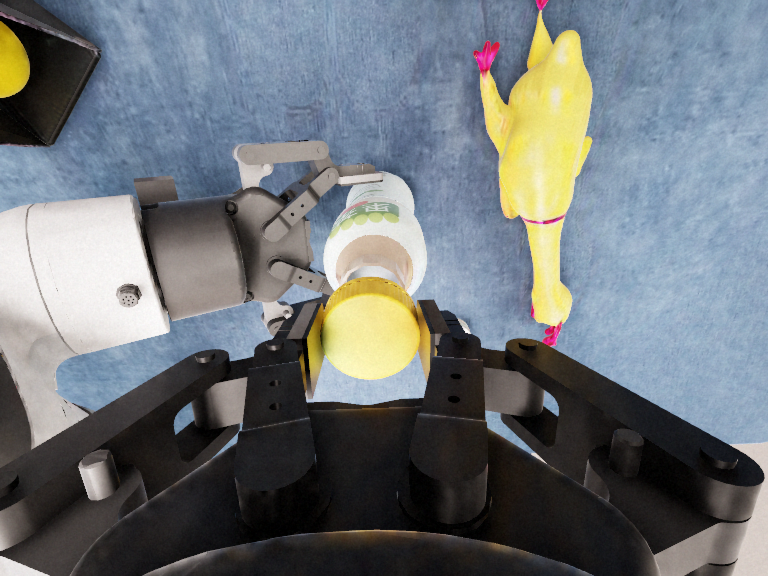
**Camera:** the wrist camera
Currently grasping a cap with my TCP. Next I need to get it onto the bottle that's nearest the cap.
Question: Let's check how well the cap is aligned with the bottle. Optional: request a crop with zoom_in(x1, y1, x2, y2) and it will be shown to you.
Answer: zoom_in(270, 200, 470, 400)
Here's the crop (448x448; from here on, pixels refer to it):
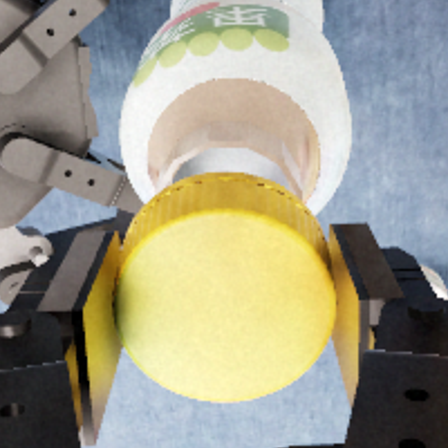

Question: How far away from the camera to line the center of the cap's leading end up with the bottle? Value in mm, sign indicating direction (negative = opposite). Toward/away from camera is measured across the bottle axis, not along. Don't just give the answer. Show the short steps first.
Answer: Leading end at (225, 266), bottle at (229, 210)
Gap along the axis ≈ 31.7 mm
Pushed straight on, it lands at (228, 197)
Its miss has a component of 12.6 px towards the camera
Scale that way ≈ 4.08 px/mm
Offset = 12.6 / 4.08 = 3.1 mm
Answer: 3.1

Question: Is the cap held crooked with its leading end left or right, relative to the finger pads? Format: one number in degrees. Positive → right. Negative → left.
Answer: 0

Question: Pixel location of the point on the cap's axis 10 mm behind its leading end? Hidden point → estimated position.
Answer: (225, 293)

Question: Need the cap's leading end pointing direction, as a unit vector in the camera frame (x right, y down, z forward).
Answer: [-0.02, -0.40, 0.91]
